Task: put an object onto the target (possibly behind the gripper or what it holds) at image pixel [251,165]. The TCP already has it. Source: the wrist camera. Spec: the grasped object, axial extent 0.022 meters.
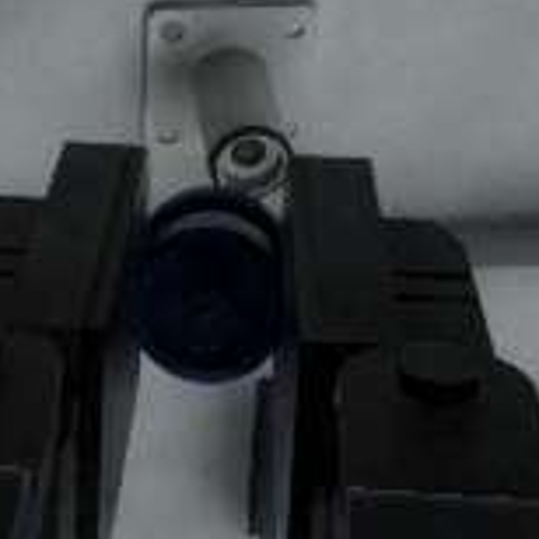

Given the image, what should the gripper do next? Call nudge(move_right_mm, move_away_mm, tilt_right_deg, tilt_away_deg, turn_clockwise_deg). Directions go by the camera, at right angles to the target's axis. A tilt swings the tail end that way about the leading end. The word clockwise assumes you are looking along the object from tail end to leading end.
nudge(5.4, 5.9, 4, 25, 0)

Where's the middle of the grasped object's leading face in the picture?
[213, 263]

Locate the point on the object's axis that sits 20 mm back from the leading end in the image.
[206, 324]

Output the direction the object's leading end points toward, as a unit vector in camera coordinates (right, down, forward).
[0.03, -0.10, 0.99]

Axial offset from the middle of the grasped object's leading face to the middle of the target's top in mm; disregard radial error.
21.1 mm

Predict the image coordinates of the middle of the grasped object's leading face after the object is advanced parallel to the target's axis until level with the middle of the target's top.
[184, 128]

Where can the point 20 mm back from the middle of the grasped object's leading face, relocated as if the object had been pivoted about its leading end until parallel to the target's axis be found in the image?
[247, 421]
